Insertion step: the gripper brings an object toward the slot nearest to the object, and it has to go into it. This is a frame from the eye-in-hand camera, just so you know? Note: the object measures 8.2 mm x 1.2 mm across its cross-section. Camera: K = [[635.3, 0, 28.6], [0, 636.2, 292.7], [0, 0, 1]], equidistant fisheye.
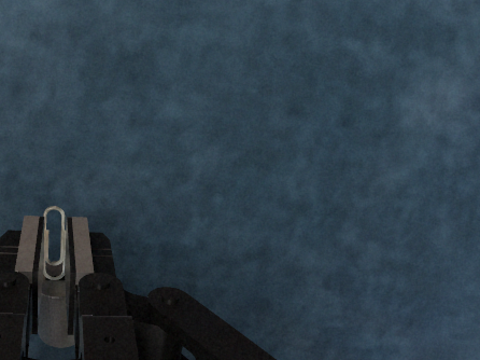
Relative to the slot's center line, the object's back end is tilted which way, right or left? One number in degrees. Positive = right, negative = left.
5

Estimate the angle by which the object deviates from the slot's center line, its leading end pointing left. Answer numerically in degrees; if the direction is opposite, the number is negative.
5

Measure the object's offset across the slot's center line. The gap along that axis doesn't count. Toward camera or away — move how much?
1 mm away from the camera.

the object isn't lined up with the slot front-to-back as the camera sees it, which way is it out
forward, toward the camera

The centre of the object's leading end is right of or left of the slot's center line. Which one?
Left

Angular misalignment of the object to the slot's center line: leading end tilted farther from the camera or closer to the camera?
Closer

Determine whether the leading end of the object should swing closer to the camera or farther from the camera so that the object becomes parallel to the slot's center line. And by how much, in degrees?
11 degrees farther

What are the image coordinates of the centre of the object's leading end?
(53, 279)

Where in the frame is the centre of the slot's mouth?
(58, 278)

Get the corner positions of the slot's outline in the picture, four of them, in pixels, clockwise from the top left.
(45, 275), (72, 275), (71, 280), (44, 280)

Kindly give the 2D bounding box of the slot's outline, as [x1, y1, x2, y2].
[44, 275, 72, 280]

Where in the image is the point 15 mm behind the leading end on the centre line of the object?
(54, 242)

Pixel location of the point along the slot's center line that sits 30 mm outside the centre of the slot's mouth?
(53, 211)

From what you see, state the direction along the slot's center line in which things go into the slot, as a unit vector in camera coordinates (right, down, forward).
[0.08, 0.70, 0.71]

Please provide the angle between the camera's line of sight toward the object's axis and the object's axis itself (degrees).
57

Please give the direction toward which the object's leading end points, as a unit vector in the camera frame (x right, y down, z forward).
[0.00, 0.83, 0.56]

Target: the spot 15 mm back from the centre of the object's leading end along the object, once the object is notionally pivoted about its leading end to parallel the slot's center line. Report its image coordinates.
(51, 247)

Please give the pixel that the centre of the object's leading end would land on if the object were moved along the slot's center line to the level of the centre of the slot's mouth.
(53, 281)
